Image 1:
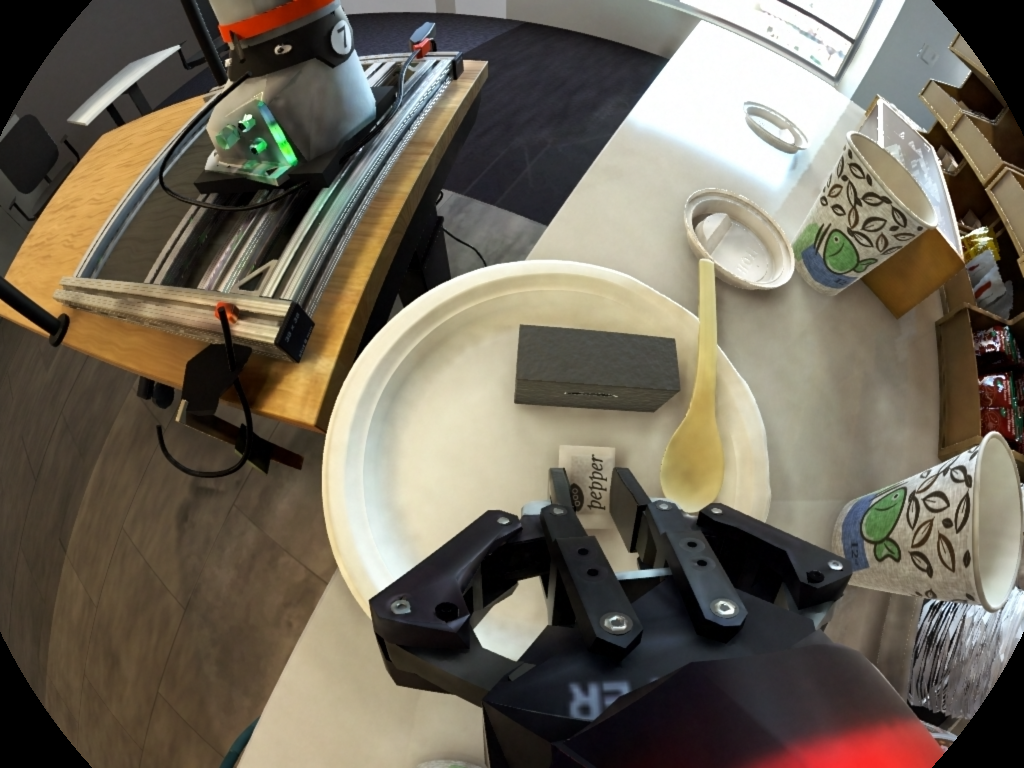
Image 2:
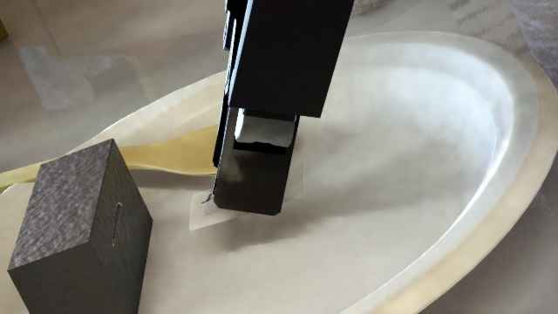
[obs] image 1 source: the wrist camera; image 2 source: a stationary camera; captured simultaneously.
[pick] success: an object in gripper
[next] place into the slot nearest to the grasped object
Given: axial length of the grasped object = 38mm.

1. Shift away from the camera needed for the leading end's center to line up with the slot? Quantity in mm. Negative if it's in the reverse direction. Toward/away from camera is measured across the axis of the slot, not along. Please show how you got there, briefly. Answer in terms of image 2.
Image 2: leading end at (191, 210), slot at (115, 221)
Image 1: leading end at (587, 446), slot at (587, 393)
Let g be the gap along the axis, d the offset away from image 2's camera, and s the offset downward in image 2
s ≈ 5.0 mm
In image 2 it looks 23.8 mm out along the axis: 0.97 g + 0.26 d = 23.8
In image 1 it looks 0.4 mm across the axis (right is positive): 0.82 d - 0.58 s = 0.4
Solving: g = 23.5 mm, d = 4.0 mm
Final answer: -4.0

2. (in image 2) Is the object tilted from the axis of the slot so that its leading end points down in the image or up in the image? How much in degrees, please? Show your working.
Leading end at (191, 210)
30 mm back along its center line: (279, 183)
If it were straight, that would be at (277, 179)
The difference has a component of 4.4 px down in the image
At about 3.14 px/mm, that's 4.4 / 3.14 = 1.4 mm
Its back end leans asin(1.4 / 30) = 3° that way, so its leading end points up in the image
Final answer: Up, 3°

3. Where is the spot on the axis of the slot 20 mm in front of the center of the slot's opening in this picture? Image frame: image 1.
(587, 435)

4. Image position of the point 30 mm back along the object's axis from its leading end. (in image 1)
(585, 511)

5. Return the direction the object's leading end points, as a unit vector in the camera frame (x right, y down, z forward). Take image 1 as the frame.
[0.07, -0.95, 0.30]

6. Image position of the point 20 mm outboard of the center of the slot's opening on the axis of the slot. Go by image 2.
(172, 200)

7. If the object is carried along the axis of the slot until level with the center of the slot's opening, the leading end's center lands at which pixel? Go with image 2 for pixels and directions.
(123, 234)

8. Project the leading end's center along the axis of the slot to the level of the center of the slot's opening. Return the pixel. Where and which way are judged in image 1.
(588, 398)
